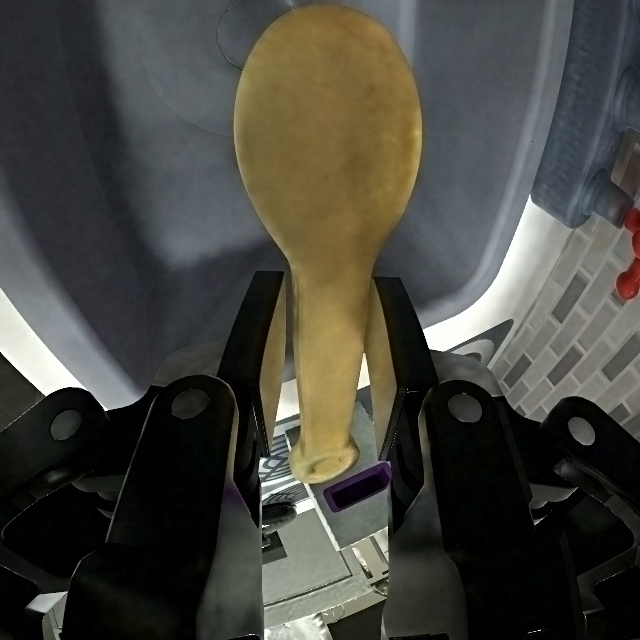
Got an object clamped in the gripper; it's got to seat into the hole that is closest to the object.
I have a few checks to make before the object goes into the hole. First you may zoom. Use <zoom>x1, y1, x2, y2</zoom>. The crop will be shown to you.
<zoom>140, 270, 480, 610</zoom>
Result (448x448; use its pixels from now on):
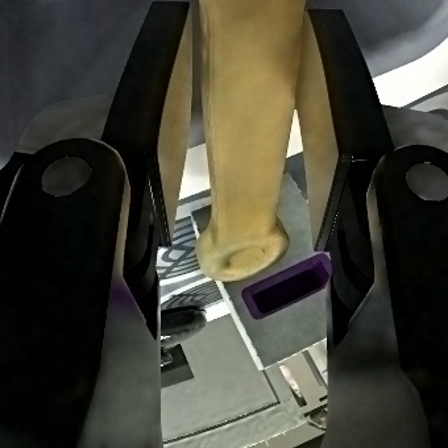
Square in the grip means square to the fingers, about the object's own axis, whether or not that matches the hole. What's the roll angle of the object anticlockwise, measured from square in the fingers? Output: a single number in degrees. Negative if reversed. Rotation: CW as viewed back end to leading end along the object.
18
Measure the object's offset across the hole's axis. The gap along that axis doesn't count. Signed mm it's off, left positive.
19 mm
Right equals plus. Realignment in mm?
19 mm
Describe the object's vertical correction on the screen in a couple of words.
Move it down
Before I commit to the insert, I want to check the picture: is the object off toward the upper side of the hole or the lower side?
It's off toward the upper side in the picture.
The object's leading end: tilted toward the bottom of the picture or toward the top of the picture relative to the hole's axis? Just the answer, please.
down
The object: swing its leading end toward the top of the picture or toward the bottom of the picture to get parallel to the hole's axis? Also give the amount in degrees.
14° up
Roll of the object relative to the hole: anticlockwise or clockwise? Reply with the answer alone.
clockwise
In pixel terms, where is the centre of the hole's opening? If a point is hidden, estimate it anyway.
(290, 285)
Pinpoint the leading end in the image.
(241, 268)
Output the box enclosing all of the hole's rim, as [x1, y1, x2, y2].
[248, 256, 332, 315]
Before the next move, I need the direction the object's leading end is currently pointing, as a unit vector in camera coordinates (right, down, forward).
[-0.01, 0.83, 0.56]
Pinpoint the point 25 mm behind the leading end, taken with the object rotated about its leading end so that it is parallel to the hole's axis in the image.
(242, 248)
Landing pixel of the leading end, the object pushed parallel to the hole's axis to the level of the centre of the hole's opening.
(240, 282)
